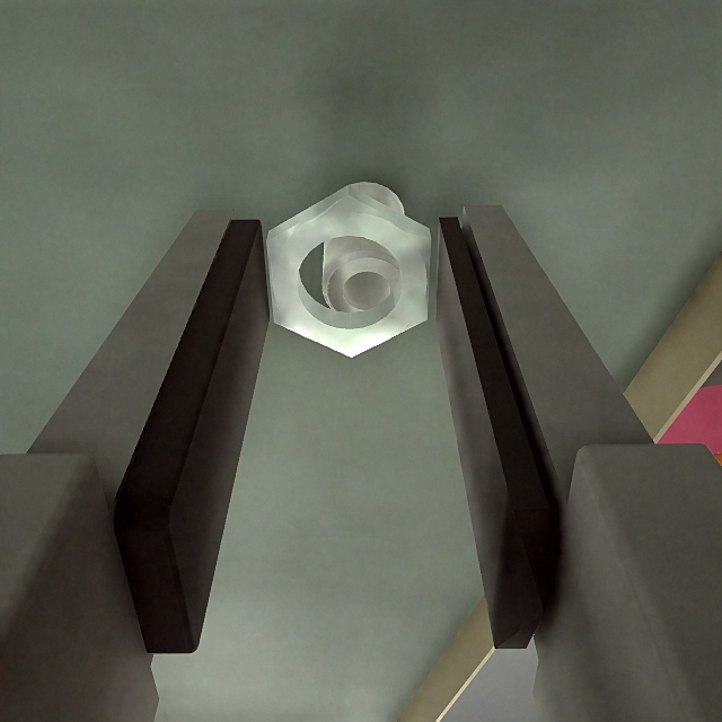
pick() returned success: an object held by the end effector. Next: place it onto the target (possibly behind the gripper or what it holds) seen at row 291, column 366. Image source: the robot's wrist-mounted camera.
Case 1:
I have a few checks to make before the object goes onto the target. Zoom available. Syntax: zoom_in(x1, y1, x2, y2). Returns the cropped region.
zoom_in(230, 90, 520, 380)
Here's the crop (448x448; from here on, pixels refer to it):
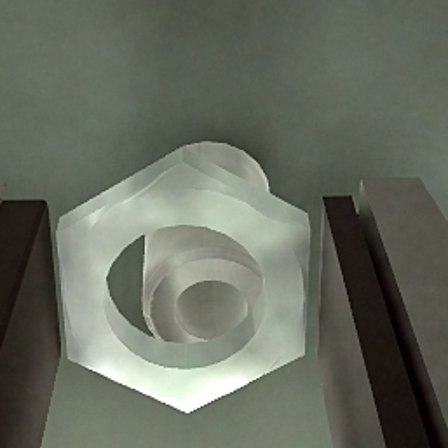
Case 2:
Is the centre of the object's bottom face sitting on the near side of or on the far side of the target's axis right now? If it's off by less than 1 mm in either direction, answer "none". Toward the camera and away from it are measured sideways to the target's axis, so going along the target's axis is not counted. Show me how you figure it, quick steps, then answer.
Leading end at (184, 275), target at (210, 310)
Gap along the axis ≈ 4.6 mm
Pushed straight on, it lands at (185, 240)
Its miss has a component of 69.8 px to the near side
Scale that way ≈ 10.78 px/mm
Offset = 69.8 / 10.78 = 6.5 mm
Answer: Near side
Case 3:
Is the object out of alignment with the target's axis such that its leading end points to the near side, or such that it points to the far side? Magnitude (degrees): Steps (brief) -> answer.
Leading end at (184, 275)
10 mm back along its center line: (185, 348)
If it were straight, that would be at (184, 362)
The difference has a component of 14.0 px to the near side
At about 12.05 px/mm, that's 14.0 / 12.05 = 1.2 mm
Its back end leans asin(1.2 / 10) = 7° that way, so its leading end points to the far side
Answer: 7° to the far side
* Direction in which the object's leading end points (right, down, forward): [-0.01, -0.57, 0.82]
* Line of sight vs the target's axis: 36°
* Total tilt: 7°
